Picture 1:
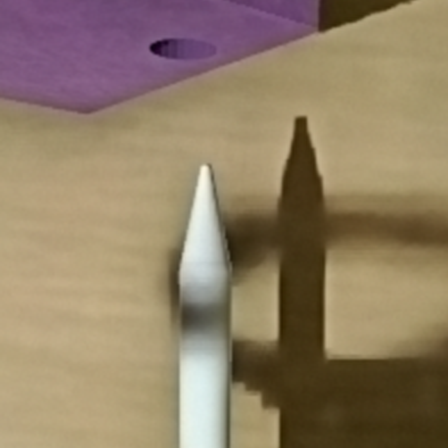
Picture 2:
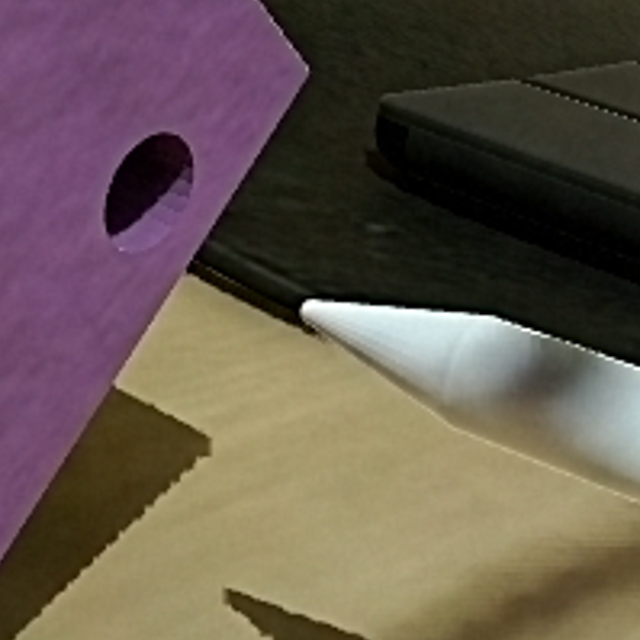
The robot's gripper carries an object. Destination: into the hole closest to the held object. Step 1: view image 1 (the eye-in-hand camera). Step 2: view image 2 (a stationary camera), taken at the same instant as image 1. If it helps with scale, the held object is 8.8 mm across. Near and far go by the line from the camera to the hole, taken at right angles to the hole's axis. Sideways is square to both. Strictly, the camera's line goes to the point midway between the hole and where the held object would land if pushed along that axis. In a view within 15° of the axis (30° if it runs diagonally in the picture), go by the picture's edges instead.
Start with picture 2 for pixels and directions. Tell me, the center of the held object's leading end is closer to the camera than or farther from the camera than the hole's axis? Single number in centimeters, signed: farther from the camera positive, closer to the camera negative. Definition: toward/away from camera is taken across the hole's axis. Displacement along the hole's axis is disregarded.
0.6
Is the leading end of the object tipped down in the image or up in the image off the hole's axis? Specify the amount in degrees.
Down, 3 degrees
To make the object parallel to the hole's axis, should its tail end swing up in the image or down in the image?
Down
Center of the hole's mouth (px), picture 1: (183, 49)
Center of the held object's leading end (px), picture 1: (206, 164)
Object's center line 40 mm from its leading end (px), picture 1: (205, 407)
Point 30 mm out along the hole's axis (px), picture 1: (182, 251)
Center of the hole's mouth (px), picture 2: (150, 192)
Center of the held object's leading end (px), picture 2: (304, 309)
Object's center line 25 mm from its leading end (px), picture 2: (566, 406)
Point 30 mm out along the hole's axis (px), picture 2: (432, 315)
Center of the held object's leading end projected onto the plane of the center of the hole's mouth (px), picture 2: (168, 247)
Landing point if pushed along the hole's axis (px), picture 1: (207, 60)
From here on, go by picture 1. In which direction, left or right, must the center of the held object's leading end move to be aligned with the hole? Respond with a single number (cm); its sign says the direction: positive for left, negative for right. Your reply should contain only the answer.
0.4
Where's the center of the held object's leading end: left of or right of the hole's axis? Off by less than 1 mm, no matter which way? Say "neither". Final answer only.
Right
